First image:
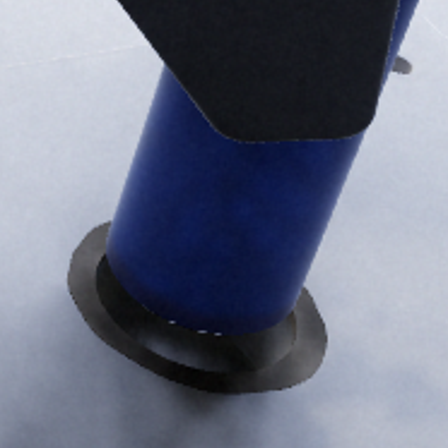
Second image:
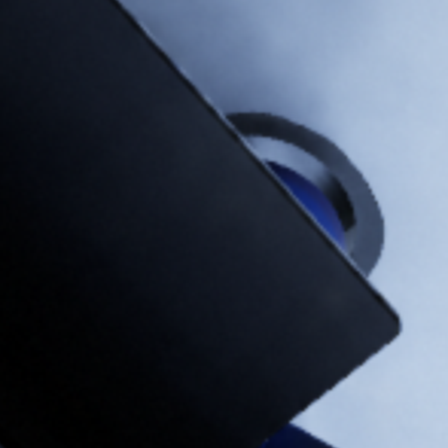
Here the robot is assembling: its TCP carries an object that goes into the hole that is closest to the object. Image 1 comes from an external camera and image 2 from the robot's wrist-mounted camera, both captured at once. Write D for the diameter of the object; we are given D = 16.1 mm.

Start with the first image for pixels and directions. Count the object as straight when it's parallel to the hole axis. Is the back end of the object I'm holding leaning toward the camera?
Yes.
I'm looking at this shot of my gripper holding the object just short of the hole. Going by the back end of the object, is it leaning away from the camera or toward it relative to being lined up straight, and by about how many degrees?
Toward the camera, 3.7°
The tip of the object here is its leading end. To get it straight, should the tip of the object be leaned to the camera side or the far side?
Lean it 3.7° to the camera side.
